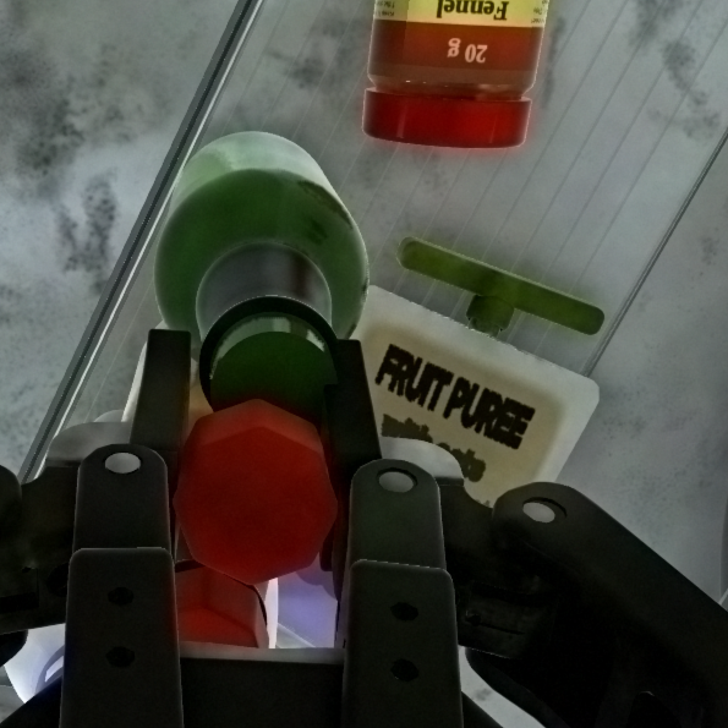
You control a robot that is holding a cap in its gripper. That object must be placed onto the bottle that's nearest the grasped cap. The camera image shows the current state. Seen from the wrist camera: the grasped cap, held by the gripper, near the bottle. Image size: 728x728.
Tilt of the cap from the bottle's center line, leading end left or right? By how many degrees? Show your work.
Leading end at [252, 477]
10 mm back along its center line: [254, 497]
If it were straight, that would be at [253, 502]
The difference has a component of 1.2 px right
At about 6.9 px/mm, that's 1.2 / 6.9 = 0.2 mm
Its tail end leans asin(0.2 / 10) = 1° that way, so its leading end points left
=> 1° left
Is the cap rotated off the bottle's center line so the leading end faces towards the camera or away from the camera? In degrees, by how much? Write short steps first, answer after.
Leading end at [252, 477]
10 mm back along its center line: [254, 497]
If it were straight, that would be at [253, 502]
The difference has a component of 5.0 px towards the camera
At about 6.42 px/mm, that's 5.0 / 6.42 = 0.8 mm
Its tail end leans asin(0.8 / 10) = 5° that way, so its leading end points away from the camera
=> 5° away
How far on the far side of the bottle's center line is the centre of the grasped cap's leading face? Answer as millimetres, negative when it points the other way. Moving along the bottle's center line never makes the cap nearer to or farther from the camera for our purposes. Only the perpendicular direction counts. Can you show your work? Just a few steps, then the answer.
Leading end at [252, 477], bottle at [274, 393]
Gap along the axis ≈ 5.3 mm
Pushed straight on, it lands at [252, 464]
Its miss has a component of 69.1 px away from the camera
Scale that way ≈ 6.05 px/mm
Offset = 69.1 / 6.05 = 11.4 mm
=> +11.4
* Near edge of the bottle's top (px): [270, 330]
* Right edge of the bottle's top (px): [339, 389]
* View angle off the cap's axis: 17°
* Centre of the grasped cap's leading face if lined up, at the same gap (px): [275, 404]
